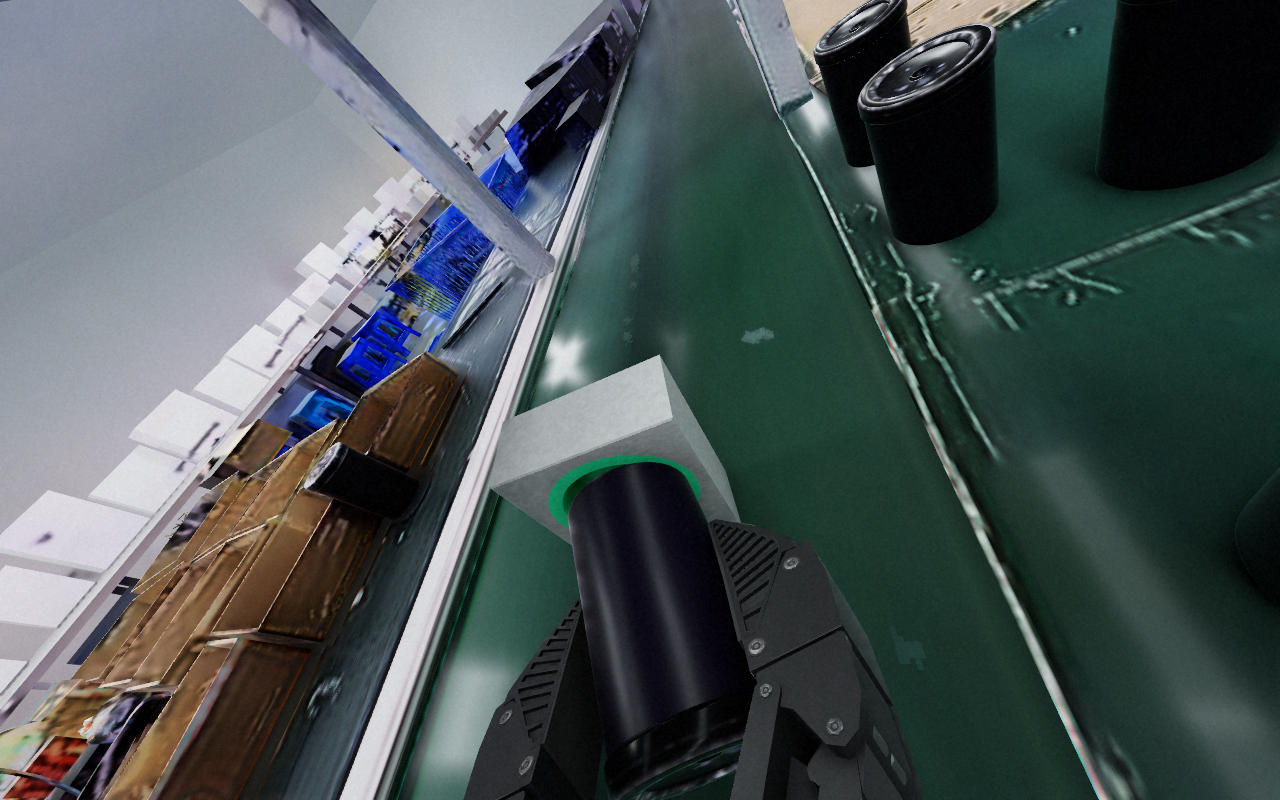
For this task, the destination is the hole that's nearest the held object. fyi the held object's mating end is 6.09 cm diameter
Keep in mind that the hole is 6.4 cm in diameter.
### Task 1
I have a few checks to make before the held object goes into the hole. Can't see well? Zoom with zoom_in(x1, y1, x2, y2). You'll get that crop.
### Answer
zoom_in(330, 210, 920, 800)
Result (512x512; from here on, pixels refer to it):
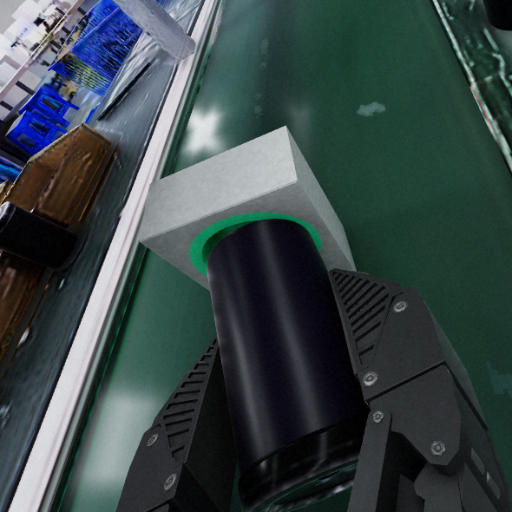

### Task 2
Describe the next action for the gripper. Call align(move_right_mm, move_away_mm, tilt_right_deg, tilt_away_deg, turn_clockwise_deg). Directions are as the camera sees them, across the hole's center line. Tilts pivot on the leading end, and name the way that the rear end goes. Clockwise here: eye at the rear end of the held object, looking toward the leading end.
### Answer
align(-2.4, 8.4, -10, 5, 0)
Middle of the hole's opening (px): (256, 253)
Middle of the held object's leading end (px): (260, 256)
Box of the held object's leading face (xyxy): [206, 218, 312, 289]
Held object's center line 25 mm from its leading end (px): (273, 296)
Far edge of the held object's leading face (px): (264, 286)
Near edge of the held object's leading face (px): (257, 220)
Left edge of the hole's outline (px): (202, 258)
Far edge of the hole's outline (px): (258, 279)
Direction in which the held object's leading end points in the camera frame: [-0.27, -0.61, 0.75]
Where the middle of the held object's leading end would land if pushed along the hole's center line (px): (259, 245)
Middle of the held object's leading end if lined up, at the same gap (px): (257, 264)
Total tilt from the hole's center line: 11°
